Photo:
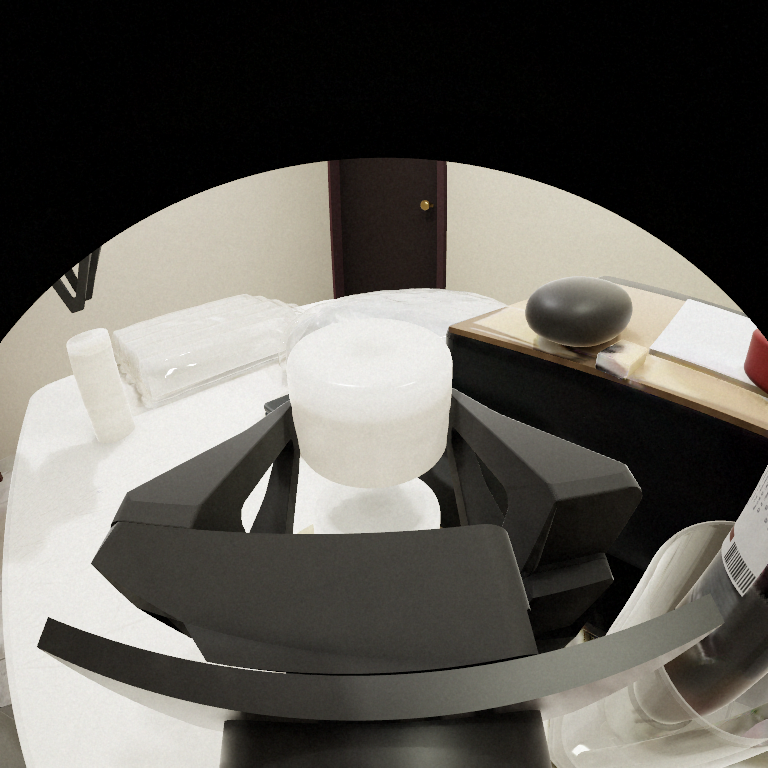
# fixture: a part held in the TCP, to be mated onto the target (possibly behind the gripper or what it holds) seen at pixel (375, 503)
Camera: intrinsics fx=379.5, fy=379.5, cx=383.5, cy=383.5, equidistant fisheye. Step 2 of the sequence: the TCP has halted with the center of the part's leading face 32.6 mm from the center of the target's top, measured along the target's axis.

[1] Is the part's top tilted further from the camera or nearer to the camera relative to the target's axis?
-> nearer
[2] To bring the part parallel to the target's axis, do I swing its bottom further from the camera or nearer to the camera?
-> nearer
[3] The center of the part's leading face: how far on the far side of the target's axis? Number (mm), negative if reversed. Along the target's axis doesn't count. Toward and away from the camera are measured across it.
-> 3
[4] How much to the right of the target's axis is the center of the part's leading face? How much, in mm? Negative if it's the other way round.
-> 0
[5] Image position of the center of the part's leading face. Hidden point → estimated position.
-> [372, 433]
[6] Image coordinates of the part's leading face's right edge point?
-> [446, 429]
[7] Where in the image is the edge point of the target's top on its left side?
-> [314, 505]
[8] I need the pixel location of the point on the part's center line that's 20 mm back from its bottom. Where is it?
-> [370, 386]
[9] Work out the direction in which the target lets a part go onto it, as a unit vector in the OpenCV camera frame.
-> [0.02, 0.90, 0.44]
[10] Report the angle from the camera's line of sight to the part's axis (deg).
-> 50.3
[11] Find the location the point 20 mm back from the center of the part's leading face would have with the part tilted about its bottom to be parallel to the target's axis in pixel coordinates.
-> [370, 383]
